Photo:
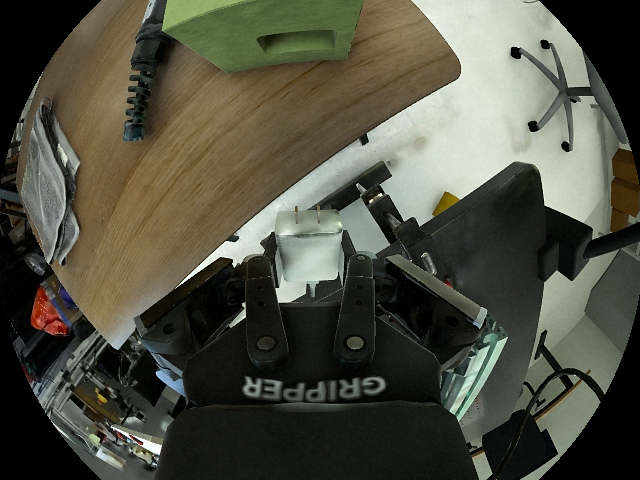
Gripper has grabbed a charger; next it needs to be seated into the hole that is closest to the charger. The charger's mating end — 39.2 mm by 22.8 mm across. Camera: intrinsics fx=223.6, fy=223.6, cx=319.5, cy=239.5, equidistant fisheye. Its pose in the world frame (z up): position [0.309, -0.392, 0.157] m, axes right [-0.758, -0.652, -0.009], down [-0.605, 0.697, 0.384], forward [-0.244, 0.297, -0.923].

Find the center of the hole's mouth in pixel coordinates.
[298, 42]

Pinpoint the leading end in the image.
[307, 208]

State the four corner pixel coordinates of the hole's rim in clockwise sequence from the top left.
[254, 37], [337, 29], [335, 49], [265, 55]

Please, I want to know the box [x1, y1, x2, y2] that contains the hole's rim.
[254, 29, 337, 55]

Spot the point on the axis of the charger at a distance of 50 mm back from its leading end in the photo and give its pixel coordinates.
[310, 264]

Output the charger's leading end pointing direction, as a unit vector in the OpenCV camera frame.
[0.00, -0.70, -0.72]

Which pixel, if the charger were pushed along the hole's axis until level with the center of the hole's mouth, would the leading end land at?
[297, 39]

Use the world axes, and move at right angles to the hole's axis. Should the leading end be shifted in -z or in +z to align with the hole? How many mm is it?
-z, 3 mm

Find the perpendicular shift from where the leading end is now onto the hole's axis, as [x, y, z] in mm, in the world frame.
[0.1, 0.1, -3.4]

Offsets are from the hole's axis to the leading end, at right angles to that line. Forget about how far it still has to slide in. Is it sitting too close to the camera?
Yes

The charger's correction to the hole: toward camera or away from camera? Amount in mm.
Away from camera, 3 mm.

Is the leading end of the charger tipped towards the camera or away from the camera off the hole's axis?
towards

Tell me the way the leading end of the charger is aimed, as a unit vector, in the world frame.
[0.60, -0.70, 0.39]

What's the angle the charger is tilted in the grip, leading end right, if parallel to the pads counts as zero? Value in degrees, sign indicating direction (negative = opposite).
-1

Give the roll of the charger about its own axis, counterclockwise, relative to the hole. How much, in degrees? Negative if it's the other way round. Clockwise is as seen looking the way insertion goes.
-2

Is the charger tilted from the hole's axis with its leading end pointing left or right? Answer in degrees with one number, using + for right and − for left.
1

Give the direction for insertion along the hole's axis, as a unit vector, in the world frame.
[0.69, -0.72, 0.00]
